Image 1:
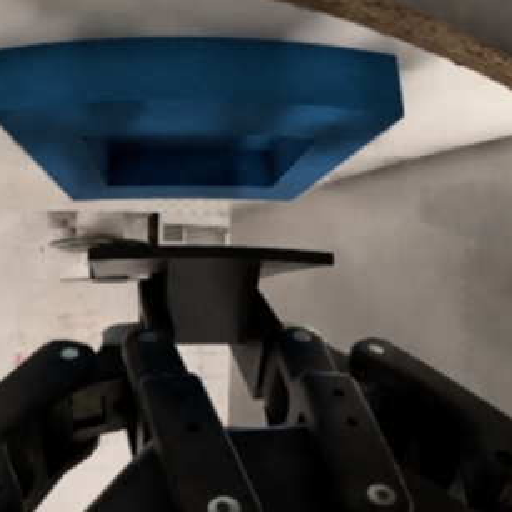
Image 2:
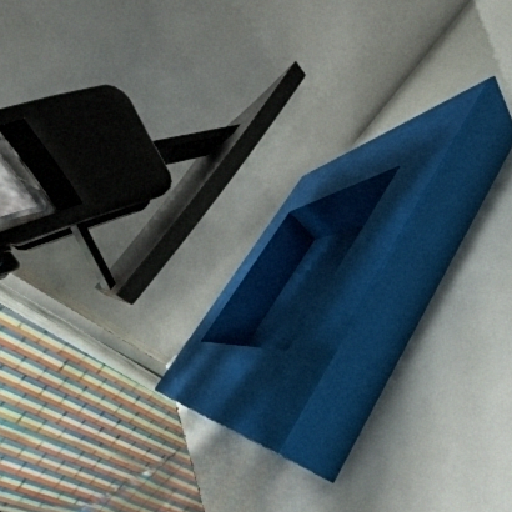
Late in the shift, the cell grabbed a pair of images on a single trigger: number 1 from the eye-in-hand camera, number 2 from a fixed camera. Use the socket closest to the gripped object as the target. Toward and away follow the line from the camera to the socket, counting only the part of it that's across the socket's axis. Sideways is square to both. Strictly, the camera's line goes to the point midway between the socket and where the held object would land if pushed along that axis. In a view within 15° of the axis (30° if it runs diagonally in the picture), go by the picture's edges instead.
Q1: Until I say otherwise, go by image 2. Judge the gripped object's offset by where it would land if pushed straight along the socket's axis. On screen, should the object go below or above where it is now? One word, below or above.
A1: above
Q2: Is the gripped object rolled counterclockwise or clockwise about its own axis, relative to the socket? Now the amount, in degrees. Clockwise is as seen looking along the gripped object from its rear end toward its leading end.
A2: 6° clockwise
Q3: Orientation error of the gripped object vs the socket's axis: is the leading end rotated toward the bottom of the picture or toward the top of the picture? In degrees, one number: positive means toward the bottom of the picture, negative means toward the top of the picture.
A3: -1
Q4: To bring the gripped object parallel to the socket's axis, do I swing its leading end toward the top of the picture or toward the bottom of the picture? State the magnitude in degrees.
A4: 1° down
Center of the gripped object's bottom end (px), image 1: [195, 256]
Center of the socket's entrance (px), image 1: [194, 164]
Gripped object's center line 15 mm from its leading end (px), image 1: [195, 302]
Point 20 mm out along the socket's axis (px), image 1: [196, 220]
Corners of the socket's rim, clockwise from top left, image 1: [81, 136], [318, 139], [271, 187], [107, 187]
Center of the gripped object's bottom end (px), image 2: [191, 206]
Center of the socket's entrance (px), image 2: [288, 263]
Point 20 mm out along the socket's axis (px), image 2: [243, 219]
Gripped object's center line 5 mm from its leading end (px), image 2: [175, 193]
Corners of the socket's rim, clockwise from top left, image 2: [289, 211], [401, 164], [287, 350], [200, 341]
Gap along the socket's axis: 3.32 cm
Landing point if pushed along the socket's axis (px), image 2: [276, 284]
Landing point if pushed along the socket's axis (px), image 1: [193, 157]
